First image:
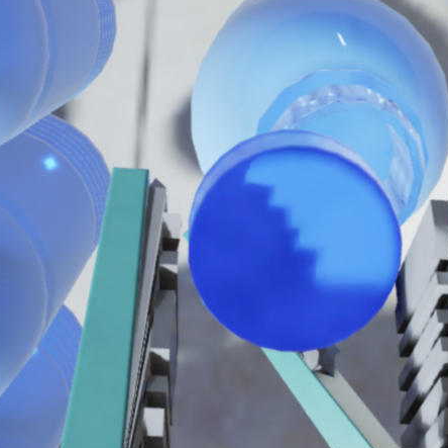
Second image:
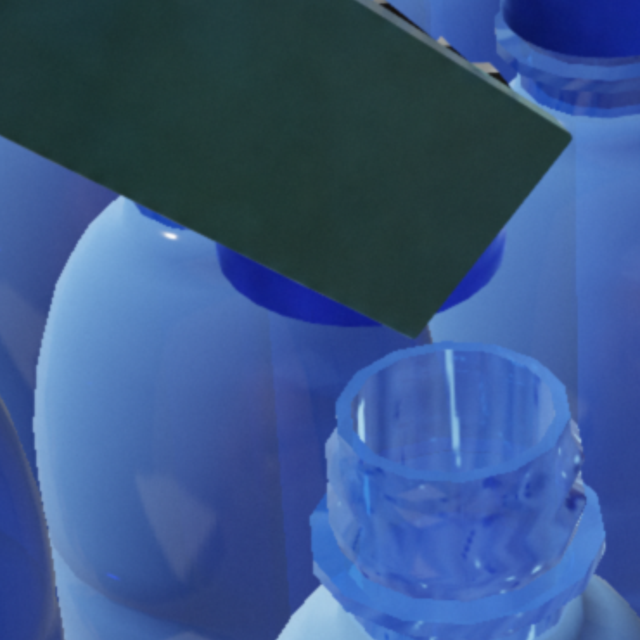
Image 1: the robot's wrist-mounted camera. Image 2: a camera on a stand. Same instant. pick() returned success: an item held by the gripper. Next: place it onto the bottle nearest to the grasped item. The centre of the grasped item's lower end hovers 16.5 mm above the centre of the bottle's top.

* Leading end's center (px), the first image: (291, 229)
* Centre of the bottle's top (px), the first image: (349, 176)
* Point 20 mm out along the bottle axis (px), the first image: (362, 205)
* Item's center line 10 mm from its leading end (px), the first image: (296, 247)
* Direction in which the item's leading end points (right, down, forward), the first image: [-0.15, -0.24, 0.96]
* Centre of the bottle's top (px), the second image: (453, 408)
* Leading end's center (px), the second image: (361, 242)
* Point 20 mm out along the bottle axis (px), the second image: (447, 245)
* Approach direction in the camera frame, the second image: [0.00, 0.81, 0.58]
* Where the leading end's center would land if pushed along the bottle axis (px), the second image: (369, 375)
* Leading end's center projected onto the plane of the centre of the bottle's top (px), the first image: (287, 203)

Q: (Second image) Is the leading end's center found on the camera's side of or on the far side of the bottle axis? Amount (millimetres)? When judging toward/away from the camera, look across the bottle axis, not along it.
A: Far side, 7 mm

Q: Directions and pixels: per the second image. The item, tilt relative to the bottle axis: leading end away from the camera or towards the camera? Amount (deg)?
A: Away, 1°
